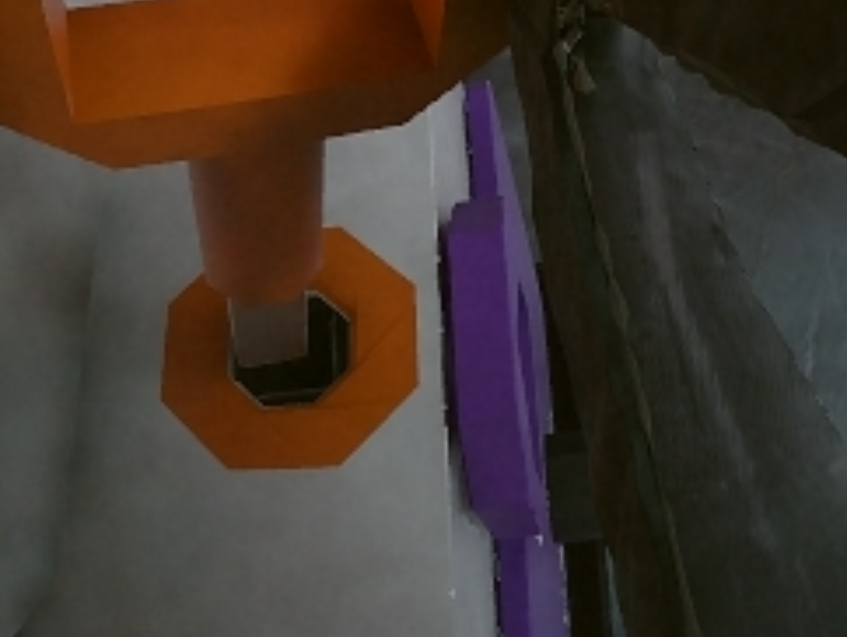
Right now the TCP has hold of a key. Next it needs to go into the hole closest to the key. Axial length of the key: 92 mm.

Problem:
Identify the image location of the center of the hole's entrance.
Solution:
[286, 345]
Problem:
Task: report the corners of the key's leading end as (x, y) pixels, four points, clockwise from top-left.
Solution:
[235, 322], [290, 313], [301, 362], [245, 371]
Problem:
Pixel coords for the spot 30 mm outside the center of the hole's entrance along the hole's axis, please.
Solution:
[201, 246]
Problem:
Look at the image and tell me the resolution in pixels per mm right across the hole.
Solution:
8.0
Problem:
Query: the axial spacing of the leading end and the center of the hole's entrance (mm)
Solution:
2
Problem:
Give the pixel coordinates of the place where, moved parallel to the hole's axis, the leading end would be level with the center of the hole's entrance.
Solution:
[274, 349]
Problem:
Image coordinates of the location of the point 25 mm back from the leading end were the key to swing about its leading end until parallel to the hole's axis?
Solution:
[195, 260]
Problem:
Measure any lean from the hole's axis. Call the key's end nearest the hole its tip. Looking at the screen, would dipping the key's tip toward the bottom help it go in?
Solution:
No
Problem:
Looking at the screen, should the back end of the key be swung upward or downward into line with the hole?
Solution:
downward
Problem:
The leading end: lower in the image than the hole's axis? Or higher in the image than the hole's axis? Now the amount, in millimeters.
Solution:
0 mm
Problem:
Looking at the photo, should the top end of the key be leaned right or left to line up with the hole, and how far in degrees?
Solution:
Left, 15°
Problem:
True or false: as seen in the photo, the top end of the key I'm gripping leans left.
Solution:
False
